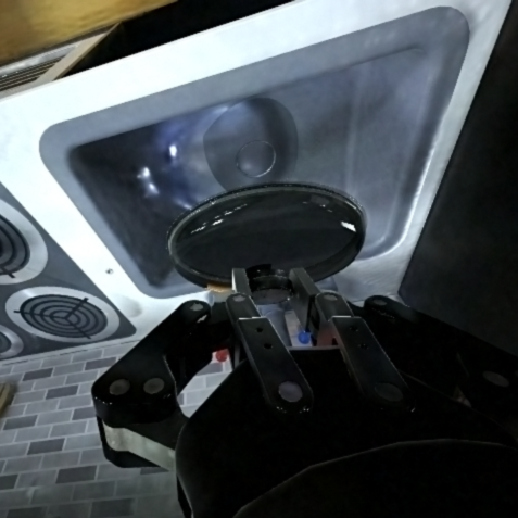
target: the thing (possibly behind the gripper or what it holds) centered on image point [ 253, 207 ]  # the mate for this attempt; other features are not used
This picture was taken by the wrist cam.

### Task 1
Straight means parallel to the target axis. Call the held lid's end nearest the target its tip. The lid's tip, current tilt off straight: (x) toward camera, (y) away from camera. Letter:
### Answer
x

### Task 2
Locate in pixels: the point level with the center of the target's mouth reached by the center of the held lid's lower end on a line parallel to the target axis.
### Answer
(250, 197)

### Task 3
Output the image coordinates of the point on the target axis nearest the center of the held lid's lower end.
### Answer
(265, 254)

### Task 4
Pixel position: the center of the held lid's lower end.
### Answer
(262, 243)

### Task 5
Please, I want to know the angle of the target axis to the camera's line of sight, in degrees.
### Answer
38

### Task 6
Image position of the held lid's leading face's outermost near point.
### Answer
(242, 183)

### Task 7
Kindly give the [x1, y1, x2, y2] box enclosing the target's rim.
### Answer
[58, 37, 445, 292]

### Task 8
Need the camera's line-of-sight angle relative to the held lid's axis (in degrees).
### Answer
62

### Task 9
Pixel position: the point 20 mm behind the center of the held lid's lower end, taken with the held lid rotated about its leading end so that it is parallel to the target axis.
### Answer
(267, 267)

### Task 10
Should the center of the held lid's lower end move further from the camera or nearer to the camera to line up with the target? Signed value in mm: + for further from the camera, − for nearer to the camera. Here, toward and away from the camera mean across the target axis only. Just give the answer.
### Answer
10

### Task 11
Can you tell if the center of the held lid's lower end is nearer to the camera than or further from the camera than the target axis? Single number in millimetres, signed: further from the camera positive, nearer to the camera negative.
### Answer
-10

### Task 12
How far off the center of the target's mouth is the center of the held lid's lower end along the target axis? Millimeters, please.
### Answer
51 mm

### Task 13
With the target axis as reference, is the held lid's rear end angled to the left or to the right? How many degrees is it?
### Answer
6 degrees left

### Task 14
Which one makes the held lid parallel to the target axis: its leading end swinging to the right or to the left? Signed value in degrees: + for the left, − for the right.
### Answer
6
